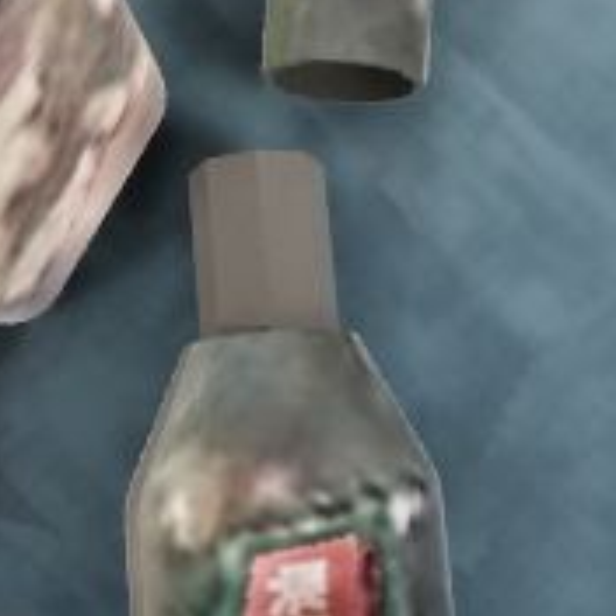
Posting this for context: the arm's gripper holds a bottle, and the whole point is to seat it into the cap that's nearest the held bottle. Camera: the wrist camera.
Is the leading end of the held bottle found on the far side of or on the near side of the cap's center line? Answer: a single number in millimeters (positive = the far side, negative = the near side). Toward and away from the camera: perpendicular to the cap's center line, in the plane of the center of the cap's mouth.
3.0

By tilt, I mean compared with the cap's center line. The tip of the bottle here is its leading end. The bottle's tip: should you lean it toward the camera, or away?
toward

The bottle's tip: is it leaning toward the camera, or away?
away

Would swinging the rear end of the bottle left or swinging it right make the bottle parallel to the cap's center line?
Left

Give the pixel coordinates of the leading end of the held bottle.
[255, 168]

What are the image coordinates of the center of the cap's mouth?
[343, 83]

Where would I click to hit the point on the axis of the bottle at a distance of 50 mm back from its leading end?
[280, 472]

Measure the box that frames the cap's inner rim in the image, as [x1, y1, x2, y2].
[272, 62, 415, 102]

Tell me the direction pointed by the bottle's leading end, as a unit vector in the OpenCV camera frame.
[-0.09, -0.98, 0.16]

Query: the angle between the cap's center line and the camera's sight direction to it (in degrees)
75.0°

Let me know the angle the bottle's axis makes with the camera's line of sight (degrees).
74.3°

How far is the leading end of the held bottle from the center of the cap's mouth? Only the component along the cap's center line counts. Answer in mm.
14.7 mm

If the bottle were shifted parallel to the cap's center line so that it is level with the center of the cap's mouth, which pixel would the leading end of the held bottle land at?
[262, 82]

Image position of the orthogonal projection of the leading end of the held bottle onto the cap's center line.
[337, 171]
